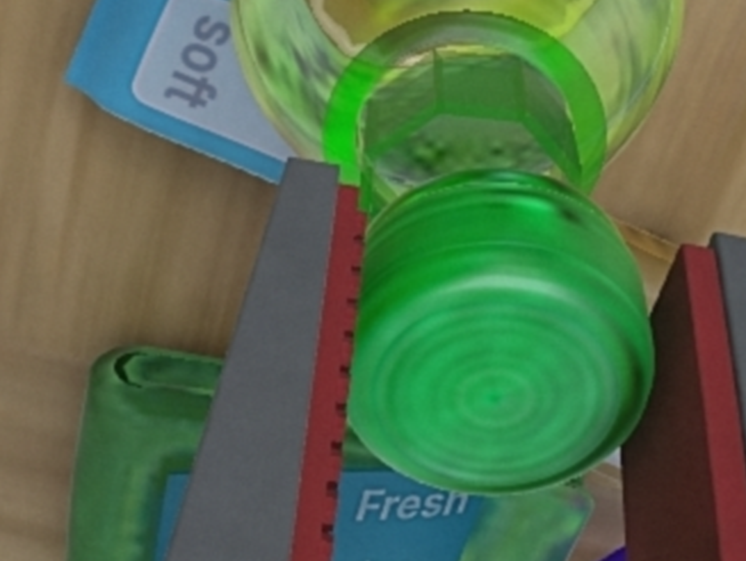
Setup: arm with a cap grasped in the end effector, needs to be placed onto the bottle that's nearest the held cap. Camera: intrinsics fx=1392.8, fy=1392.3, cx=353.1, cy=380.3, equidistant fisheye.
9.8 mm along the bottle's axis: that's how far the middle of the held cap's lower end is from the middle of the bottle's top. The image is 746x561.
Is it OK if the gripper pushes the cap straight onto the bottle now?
Not yet. Tilt the cap's tail end 5 degrees towards the camera, pivoting on its leading end. Shift the cap 1.9 mm left and 3.7 mm towards the camera. Then push it straight on.
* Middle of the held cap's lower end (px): (491, 282)
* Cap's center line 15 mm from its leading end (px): (494, 382)
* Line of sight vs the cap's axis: 38 degrees
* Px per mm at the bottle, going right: 9.6
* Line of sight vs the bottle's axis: 30 degrees
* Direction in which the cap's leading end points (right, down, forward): [0.05, -0.67, 0.74]
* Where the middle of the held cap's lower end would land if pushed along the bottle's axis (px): (487, 232)
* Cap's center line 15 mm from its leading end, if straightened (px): (497, 371)
